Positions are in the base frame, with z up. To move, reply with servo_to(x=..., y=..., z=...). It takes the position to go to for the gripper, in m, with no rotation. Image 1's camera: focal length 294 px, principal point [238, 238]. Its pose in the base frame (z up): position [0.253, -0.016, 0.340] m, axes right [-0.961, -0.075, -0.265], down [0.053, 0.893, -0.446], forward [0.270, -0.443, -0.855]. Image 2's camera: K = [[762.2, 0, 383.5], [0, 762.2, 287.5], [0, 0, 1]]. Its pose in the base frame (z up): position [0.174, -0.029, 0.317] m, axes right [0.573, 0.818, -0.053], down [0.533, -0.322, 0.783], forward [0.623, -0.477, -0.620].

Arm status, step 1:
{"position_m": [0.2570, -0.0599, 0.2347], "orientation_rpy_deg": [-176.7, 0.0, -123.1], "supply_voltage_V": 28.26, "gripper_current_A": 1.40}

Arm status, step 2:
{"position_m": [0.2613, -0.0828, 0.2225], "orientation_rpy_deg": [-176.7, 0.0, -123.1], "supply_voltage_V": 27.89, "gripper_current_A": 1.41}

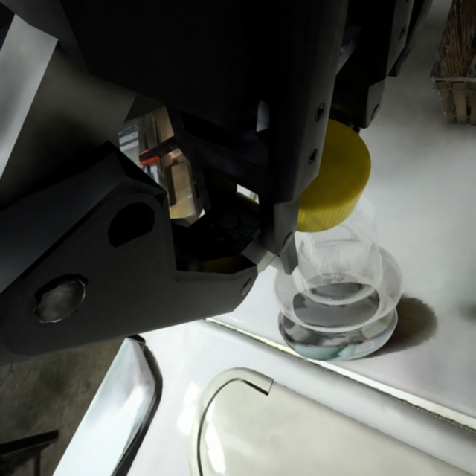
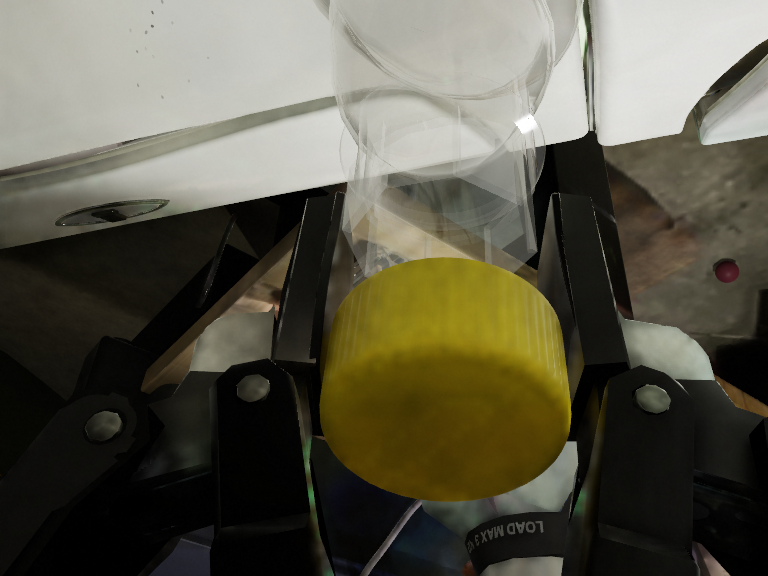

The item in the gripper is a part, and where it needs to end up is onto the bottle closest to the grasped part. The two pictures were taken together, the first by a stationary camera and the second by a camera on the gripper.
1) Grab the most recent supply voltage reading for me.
27.89 V
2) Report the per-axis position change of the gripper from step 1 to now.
[0.0043, -0.0229, -0.0122]
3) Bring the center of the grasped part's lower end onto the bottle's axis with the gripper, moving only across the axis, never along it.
servo_to(x=0.2515, y=-0.0777, z=0.2225)
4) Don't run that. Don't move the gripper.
servo_to(x=0.2613, y=-0.0828, z=0.2225)
